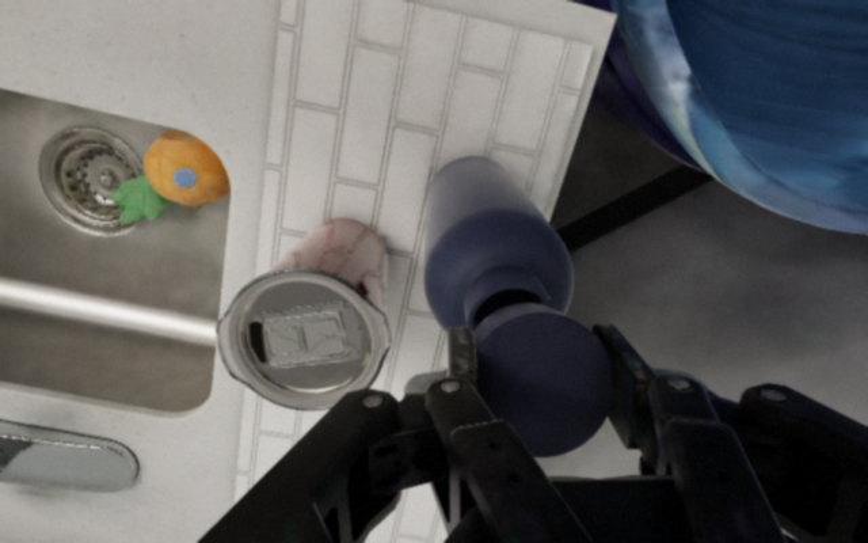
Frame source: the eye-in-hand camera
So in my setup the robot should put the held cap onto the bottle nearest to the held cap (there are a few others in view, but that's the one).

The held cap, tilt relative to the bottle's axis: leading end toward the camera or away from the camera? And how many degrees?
Away, 17°
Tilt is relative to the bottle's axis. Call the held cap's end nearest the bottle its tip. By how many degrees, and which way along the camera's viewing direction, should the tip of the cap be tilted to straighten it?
17° toward the camera
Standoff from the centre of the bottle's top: 34 mm
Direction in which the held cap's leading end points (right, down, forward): [0.00, -0.05, 1.00]
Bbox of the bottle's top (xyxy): [466, 283, 558, 365]
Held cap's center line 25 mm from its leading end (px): [540, 384]
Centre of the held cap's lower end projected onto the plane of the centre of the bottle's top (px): [510, 319]
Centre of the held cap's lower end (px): [525, 364]
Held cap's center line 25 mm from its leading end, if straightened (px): [540, 409]
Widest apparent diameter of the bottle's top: 92 px
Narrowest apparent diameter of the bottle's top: 80 px
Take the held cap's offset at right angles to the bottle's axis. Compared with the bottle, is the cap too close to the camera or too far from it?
Too close
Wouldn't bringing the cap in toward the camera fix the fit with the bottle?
No
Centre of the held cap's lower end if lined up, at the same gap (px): [527, 371]
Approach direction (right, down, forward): [-0.01, -0.36, 0.93]
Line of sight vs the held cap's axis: 16°
